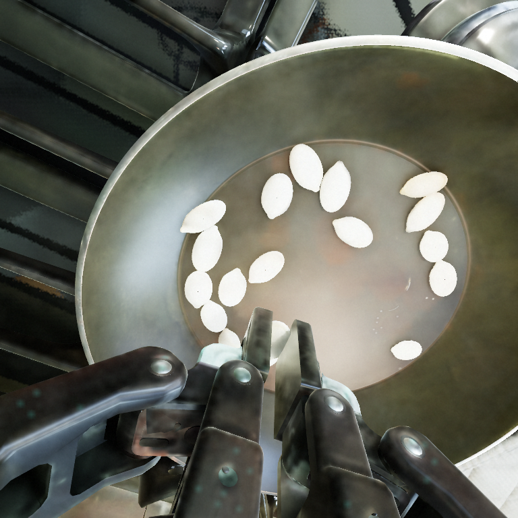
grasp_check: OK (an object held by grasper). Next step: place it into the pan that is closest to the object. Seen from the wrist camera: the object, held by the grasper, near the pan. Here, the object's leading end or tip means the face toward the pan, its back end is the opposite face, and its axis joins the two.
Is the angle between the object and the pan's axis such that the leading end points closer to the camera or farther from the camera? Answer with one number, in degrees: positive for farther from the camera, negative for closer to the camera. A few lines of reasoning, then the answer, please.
Leading end at (273, 338)
10 mm back along its center line: (269, 358)
If it were straight, that would be at (274, 356)
The difference has a component of 2.2 px farther from the camera
At about 2.22 px/mm, that's 2.2 / 2.22 = 1.0 mm
Its back end leans asin(1.0 / 10) = 6° that way, so its leading end points closer to the camera
Answer: -6
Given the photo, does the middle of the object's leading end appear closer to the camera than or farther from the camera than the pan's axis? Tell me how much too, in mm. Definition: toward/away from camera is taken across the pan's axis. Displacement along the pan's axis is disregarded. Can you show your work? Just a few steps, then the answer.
Leading end at (273, 338), pan at (341, 338)
Gap along the axis ≈ 2.8 mm
Pushed straight in, it lands at (272, 333)
Its miss has a component of 18.9 px closer to the camera
Scale that way ≈ 2.06 px/mm
Offset = 18.9 / 2.06 = 9.2 mm
Answer: 9.2 mm closer
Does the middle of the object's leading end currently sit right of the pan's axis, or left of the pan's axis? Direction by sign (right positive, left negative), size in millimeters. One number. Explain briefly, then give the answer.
Leading end at (273, 338), pan at (341, 338)
Gap along the axis ≈ 2.8 mm
Pushed straight in, it lands at (272, 333)
Its miss has a component of 65.8 px left
Scale that way ≈ 2.58 px/mm
Offset = 65.8 / 2.58 = 25.5 mm
Answer: -25.5
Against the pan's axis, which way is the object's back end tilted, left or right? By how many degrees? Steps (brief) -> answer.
Leading end at (273, 338)
10 mm back along its center line: (269, 358)
If it were straight, that would be at (274, 356)
The difference has a component of 5.4 px left
At about 2.81 px/mm, that's 5.4 / 2.81 = 1.9 mm
Its back end leans asin(1.9 / 10) = 11° that way, so its leading end points right
Answer: 11° left
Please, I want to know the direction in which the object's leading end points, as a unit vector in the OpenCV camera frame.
[0.15, -0.55, 0.82]
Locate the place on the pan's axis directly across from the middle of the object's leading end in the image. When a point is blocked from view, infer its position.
(343, 343)
